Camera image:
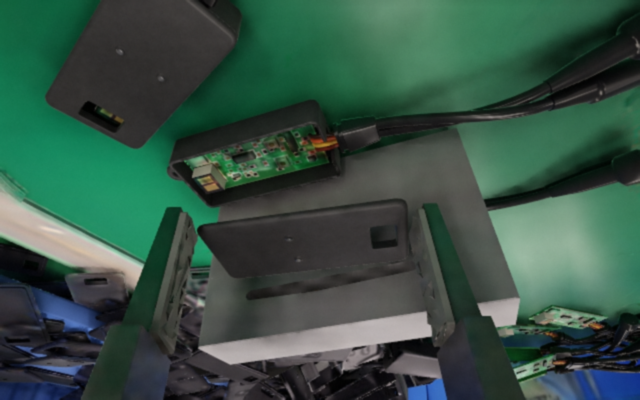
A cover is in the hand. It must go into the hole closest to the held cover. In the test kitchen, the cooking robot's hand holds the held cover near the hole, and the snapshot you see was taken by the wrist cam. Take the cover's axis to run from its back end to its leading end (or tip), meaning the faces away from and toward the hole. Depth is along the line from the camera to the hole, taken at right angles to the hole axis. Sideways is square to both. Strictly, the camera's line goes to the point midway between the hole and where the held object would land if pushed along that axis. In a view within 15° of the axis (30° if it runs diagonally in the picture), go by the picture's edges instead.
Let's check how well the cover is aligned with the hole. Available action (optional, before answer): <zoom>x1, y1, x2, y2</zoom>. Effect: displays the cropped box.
<zoom>120, 70, 450, 400</zoom>
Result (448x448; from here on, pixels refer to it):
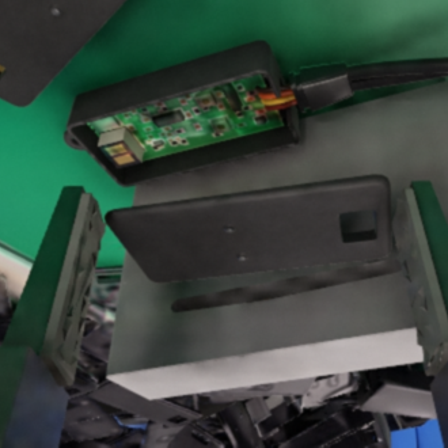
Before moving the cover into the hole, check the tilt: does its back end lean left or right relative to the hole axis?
Right
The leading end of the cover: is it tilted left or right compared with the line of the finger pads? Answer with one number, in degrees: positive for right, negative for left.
12
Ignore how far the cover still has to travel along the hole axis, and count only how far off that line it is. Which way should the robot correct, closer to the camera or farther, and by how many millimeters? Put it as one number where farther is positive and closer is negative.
-3.1 mm
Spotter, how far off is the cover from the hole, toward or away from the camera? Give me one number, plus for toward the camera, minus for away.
-3.1 mm
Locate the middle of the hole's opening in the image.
(280, 288)
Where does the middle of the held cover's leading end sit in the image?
(268, 270)
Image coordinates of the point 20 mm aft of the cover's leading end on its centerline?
(253, 231)
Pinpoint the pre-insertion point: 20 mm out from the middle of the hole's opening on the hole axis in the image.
(256, 256)
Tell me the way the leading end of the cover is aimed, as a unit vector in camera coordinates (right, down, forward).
[0.18, 0.62, 0.76]
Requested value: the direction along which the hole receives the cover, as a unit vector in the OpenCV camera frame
[0.32, 0.57, 0.75]
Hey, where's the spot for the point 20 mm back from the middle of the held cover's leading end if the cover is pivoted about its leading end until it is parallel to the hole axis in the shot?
(242, 235)
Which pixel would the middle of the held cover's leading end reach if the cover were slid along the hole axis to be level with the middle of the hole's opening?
(276, 280)
